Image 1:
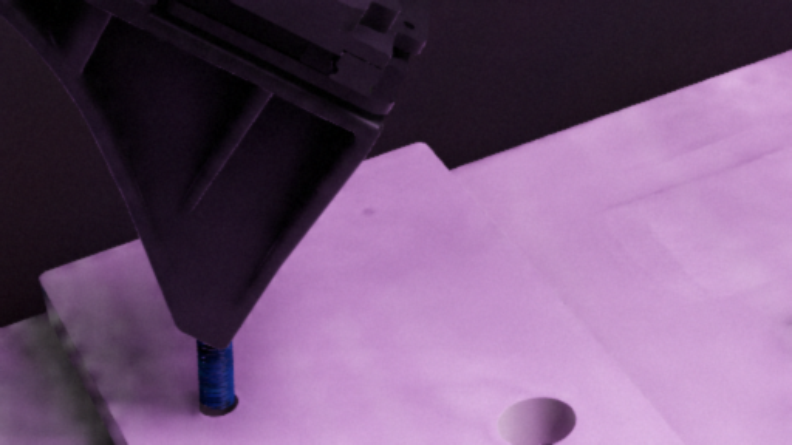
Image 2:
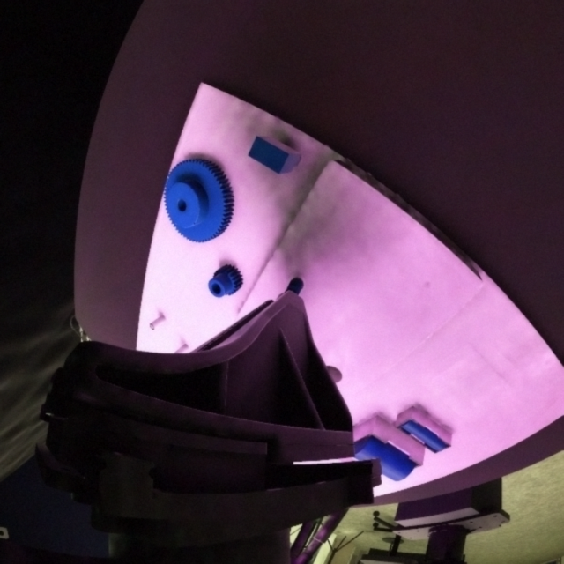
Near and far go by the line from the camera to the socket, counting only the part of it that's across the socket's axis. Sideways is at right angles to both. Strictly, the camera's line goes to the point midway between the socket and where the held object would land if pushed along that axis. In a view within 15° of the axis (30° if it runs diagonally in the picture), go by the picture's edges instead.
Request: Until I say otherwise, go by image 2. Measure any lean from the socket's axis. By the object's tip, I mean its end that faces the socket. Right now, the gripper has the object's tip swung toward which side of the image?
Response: Left
